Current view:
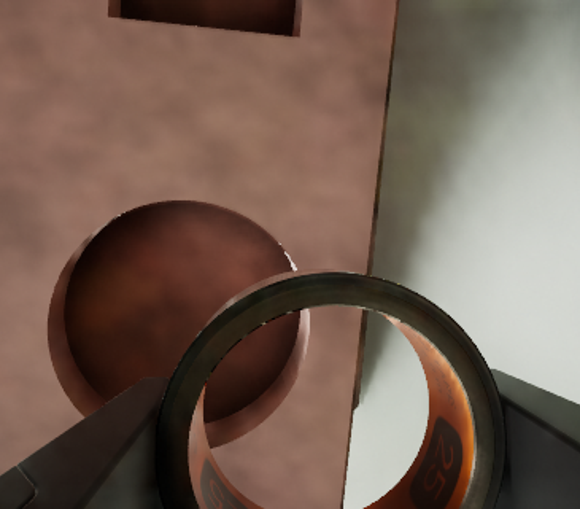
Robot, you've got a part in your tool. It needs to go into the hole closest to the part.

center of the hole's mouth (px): (179, 329)
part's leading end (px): (316, 407)
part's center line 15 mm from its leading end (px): (325, 429)
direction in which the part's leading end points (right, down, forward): [-0.01, 0.00, 1.00]
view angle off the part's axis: 13°
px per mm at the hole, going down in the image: 4.9
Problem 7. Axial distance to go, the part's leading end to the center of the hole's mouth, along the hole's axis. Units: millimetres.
Can't tell exactly when looking along the axis: about 17 to 33 mm. A look from the side would help.
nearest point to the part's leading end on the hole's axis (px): (171, 364)
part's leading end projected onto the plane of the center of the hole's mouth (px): (298, 365)
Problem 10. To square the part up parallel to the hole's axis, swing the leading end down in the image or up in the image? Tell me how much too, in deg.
7° up
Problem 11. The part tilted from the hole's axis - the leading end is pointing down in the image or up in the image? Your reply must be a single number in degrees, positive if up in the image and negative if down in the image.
-7
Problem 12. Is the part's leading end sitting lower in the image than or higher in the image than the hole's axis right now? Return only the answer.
lower
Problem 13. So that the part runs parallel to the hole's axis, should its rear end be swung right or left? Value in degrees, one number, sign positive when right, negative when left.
3
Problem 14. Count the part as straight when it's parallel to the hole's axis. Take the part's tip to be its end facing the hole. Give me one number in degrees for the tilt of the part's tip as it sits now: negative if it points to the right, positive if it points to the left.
-3°
